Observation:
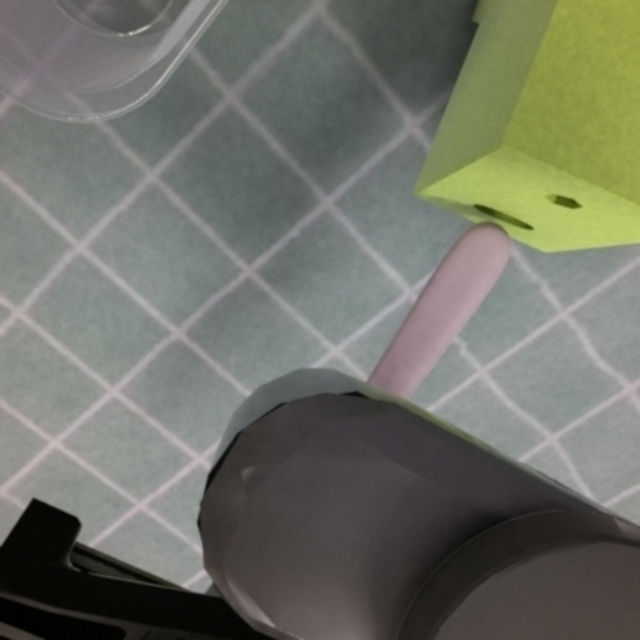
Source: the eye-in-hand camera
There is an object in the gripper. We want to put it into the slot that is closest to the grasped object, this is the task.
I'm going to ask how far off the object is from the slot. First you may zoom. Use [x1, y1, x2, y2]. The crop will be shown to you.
[330, 190, 600, 460]
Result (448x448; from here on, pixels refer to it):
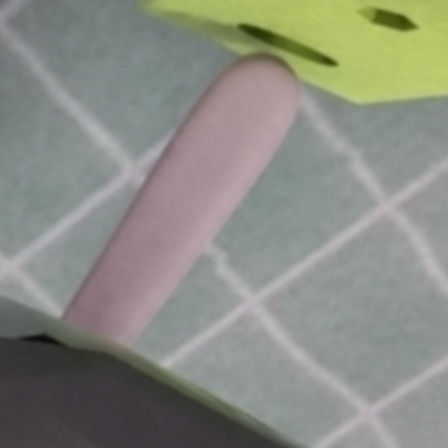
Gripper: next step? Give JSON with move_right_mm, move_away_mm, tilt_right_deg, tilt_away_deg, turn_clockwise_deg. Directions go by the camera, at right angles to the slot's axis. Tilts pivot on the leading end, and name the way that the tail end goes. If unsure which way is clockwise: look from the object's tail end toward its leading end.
{"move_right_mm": 0.1, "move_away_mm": 0.2, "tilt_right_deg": 14, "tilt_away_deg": -15, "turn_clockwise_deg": 0}
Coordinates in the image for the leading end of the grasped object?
(282, 58)
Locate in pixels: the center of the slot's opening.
(287, 45)
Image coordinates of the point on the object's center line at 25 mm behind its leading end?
(195, 180)
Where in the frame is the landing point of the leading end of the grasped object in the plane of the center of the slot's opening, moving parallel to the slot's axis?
(287, 44)
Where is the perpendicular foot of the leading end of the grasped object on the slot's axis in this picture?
(282, 58)
